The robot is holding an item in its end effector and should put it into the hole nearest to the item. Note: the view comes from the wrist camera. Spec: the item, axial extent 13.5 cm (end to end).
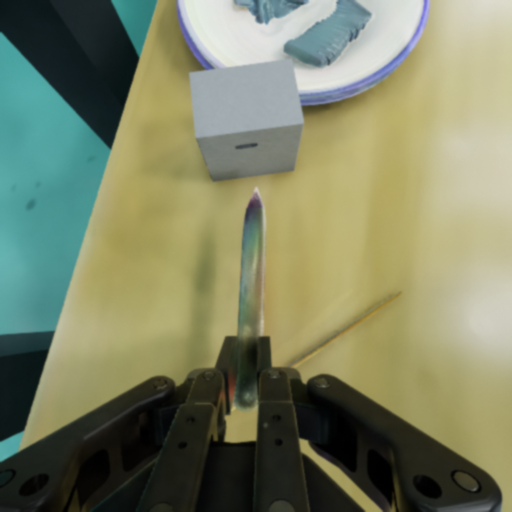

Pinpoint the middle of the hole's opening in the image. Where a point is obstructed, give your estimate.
(246, 146)

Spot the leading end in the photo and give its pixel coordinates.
(256, 186)

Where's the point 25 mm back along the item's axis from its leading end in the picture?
(254, 222)

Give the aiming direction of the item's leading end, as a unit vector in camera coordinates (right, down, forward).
[0.04, -0.97, 0.22]

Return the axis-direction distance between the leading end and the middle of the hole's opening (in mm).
28.0

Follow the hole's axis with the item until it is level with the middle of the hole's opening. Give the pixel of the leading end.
(251, 148)

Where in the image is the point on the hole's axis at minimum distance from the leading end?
(251, 184)

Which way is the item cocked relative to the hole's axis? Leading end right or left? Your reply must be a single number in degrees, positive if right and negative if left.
10

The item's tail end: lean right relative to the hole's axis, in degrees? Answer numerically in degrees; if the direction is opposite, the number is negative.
-10

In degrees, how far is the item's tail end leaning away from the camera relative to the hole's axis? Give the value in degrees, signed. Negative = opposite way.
-1

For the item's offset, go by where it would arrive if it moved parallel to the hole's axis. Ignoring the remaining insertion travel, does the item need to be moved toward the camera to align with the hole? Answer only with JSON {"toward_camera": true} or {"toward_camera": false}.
{"toward_camera": true}

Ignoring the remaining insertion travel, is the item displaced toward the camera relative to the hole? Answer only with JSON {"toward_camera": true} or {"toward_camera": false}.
{"toward_camera": false}
